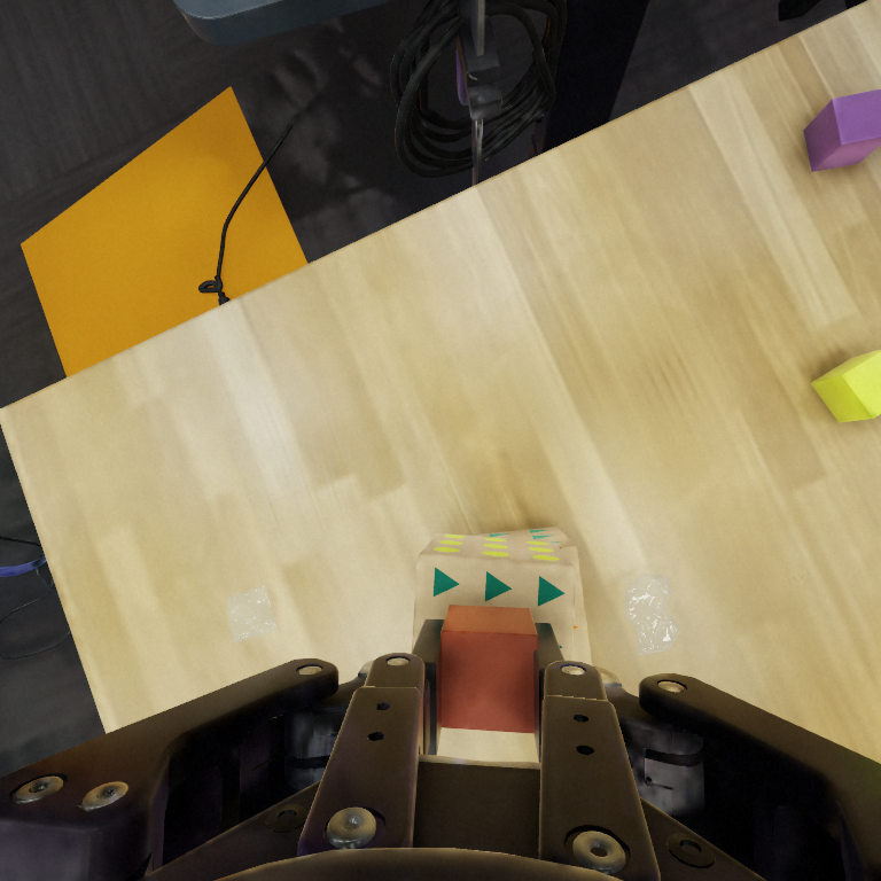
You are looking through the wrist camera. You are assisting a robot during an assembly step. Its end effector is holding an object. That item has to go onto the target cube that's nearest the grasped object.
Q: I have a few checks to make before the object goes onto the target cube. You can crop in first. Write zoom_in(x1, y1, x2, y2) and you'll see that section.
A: zoom_in(290, 470, 670, 850)
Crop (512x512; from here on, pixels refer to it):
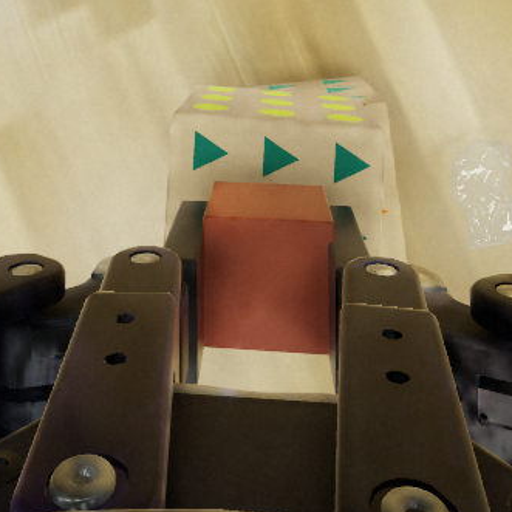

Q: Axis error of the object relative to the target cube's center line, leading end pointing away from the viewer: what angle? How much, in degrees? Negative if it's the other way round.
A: 0

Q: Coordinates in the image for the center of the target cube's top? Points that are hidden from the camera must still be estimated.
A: [271, 229]

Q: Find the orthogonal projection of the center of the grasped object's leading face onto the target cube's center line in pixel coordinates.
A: [270, 248]

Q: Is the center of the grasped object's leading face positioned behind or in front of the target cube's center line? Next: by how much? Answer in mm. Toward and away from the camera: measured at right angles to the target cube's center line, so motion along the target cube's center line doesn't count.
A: in front, 2.4 mm

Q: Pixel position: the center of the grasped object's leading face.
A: [267, 237]

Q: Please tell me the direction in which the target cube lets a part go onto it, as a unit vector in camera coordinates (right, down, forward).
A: [0.10, 0.05, 0.99]

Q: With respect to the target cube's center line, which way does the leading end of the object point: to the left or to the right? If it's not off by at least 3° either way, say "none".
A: none

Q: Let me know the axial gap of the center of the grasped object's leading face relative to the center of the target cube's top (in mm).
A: 12.7 mm

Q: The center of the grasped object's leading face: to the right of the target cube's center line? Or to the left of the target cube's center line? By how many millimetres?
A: left, 0.8 mm

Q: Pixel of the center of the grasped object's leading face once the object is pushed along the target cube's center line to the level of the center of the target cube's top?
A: [267, 219]

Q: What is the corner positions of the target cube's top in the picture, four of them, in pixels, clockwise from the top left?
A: [171, 112], [386, 130], [375, 352], [158, 326]

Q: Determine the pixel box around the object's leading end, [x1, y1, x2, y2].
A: [211, 180, 323, 296]

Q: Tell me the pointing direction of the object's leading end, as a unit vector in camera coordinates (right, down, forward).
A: [0.10, 0.05, 0.99]
